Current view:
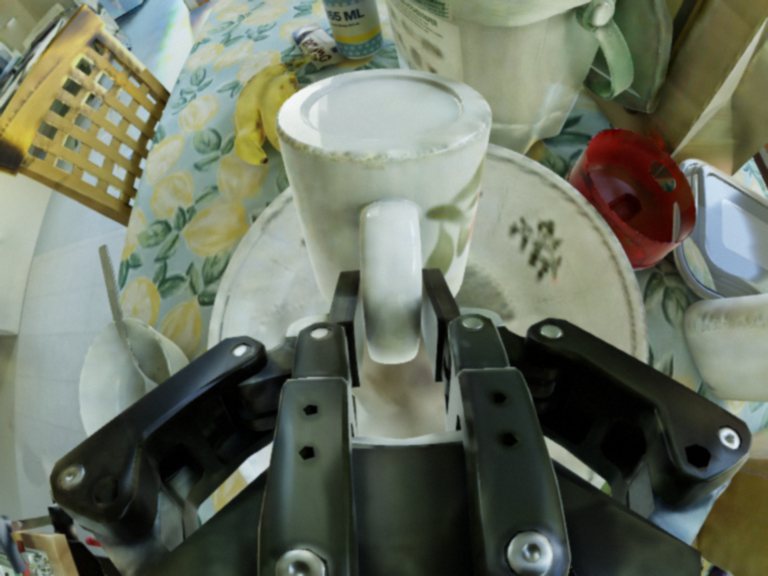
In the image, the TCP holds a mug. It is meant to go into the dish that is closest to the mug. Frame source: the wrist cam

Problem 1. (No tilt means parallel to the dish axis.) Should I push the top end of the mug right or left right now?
Left
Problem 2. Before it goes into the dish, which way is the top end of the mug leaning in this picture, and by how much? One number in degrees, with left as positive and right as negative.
-6°
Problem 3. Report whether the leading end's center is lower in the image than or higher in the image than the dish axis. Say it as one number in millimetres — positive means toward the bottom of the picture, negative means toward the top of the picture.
-32.6
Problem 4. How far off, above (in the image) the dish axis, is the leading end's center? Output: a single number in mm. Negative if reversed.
32.6
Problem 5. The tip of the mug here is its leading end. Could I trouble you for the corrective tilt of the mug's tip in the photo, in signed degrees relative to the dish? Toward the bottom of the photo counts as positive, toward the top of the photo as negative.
-20°
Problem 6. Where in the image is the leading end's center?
(389, 265)
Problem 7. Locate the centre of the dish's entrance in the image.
(426, 335)
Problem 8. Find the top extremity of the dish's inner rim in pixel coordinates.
(417, 140)
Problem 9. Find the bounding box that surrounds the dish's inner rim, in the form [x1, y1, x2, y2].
[215, 141, 642, 566]
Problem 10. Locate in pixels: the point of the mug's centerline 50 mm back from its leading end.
(386, 195)
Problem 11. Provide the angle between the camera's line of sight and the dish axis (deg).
9°
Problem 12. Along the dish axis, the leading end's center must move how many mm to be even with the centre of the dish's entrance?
Unclear when looking along the axis: roughly 35 to 60 mm. A look from the side would help.
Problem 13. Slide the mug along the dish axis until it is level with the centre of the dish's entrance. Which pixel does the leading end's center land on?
(398, 289)
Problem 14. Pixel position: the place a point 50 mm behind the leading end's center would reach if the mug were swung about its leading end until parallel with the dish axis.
(374, 225)
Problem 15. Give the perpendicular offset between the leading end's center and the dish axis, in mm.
37.5 mm
